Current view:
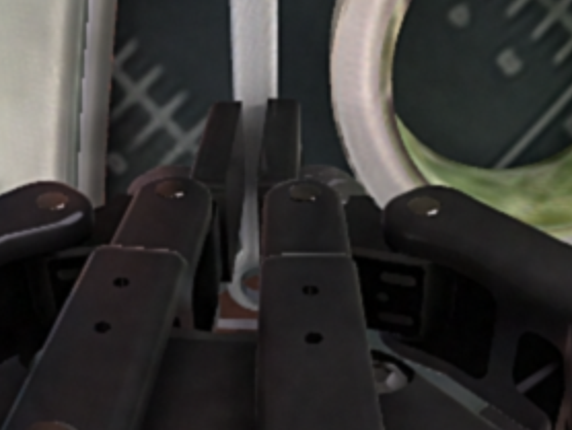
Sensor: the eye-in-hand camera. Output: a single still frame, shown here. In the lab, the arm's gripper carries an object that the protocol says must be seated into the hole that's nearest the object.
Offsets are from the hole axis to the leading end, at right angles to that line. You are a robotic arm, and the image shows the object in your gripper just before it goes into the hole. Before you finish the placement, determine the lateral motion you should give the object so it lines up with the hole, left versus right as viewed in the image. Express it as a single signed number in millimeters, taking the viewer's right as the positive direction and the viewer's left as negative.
-4.2 mm
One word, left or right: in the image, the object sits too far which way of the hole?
right
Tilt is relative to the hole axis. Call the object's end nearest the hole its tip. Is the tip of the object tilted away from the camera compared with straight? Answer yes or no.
yes
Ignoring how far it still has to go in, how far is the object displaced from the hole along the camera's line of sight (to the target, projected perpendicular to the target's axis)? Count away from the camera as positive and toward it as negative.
-10.6 mm
